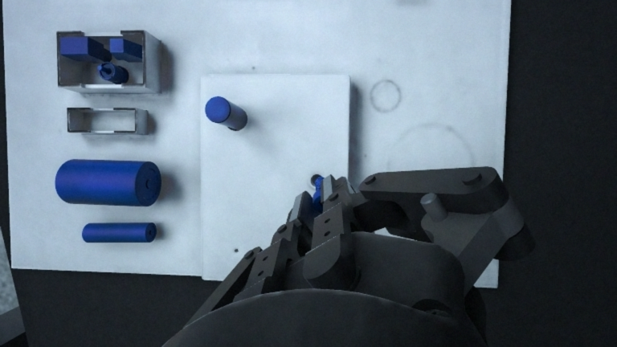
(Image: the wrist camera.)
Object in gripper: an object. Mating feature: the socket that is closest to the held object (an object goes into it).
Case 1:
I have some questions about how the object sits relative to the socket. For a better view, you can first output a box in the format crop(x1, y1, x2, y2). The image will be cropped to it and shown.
crop(290, 130, 390, 230)
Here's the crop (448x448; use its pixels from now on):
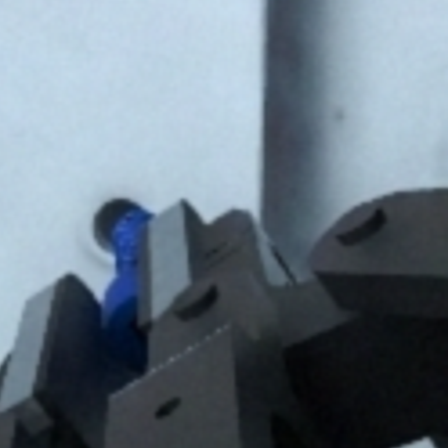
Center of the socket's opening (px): (121, 227)
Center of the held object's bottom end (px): (141, 235)
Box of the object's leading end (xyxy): [113, 210, 168, 260]
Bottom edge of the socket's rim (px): (121, 256)
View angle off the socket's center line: 5°
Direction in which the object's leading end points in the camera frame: [-0.02, -0.43, 0.90]

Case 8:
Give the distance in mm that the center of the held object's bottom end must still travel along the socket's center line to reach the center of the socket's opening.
Hard to tell when looking along the axis: about 0 to 22 mm. A side view would settle it.
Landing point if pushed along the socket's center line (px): (143, 227)
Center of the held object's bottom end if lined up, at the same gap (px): (117, 235)
